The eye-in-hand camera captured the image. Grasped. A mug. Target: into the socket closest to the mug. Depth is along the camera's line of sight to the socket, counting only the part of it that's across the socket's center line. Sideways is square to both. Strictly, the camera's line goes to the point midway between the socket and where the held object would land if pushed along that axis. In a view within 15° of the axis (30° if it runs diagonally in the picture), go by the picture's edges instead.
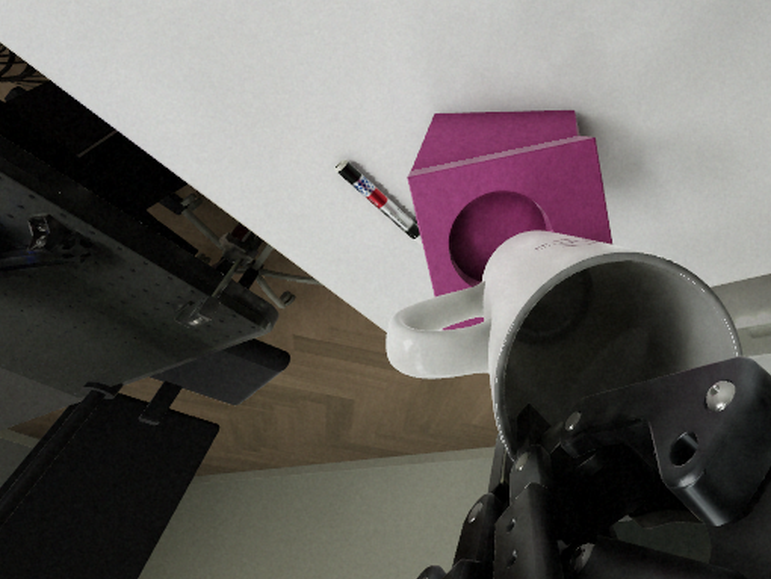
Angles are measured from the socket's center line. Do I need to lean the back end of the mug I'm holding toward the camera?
No.
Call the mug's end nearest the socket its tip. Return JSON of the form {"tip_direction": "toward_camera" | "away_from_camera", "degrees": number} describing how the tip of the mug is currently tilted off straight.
{"tip_direction": "away_from_camera", "degrees": 7}
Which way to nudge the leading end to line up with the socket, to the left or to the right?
left
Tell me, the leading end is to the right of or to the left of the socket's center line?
right
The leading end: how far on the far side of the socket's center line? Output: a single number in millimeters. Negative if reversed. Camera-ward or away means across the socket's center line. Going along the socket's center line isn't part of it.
25.4
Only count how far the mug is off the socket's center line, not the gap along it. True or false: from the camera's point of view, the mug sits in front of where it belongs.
False
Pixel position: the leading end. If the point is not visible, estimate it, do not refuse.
[536, 286]
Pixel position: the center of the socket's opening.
[501, 243]
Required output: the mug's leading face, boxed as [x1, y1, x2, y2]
[481, 230, 590, 342]
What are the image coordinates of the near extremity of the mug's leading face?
[508, 238]
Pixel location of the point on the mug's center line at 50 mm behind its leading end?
[559, 310]
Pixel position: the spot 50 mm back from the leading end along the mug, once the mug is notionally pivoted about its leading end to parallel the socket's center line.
[560, 324]
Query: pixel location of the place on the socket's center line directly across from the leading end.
[509, 257]
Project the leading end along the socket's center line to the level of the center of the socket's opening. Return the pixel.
[526, 268]
